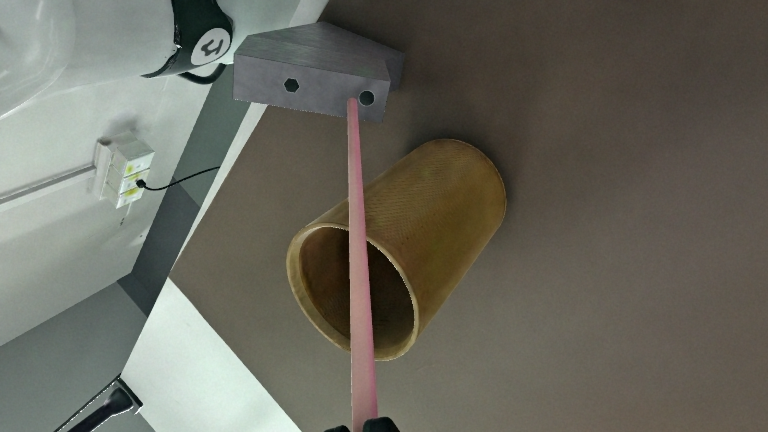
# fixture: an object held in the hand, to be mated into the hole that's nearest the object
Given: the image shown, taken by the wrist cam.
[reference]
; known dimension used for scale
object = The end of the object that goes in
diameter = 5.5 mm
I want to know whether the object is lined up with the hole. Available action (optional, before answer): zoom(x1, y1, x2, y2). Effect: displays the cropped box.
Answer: zoom(290, 50, 390, 150)
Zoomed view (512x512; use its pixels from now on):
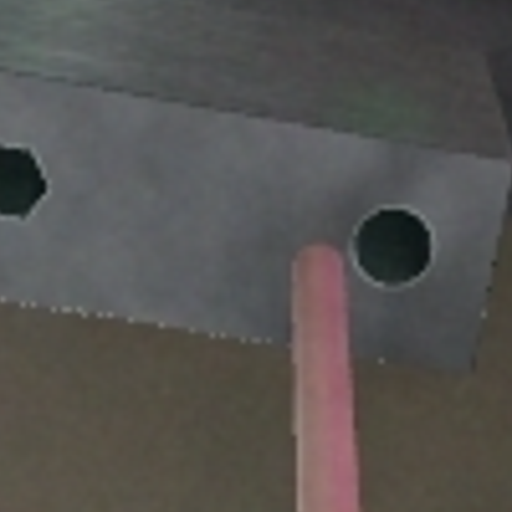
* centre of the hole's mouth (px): (393, 247)
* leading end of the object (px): (318, 259)
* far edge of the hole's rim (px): (397, 285)
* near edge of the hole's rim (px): (389, 208)
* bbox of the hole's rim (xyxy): [354, 208, 432, 285]
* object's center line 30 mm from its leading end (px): (324, 416)
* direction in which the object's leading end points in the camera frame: [-0.07, -0.68, 0.73]
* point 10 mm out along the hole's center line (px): (398, 278)
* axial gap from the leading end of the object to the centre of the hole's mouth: 3.8 mm
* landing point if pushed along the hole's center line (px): (317, 247)
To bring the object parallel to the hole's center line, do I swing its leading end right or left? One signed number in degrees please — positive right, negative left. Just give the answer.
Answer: -1
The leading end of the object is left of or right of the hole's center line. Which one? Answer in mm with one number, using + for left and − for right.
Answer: 8.1
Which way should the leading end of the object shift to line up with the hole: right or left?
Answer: right
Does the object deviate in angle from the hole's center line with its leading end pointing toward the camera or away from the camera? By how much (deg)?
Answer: toward, 10°
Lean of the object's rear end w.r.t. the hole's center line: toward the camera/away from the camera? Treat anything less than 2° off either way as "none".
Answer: away
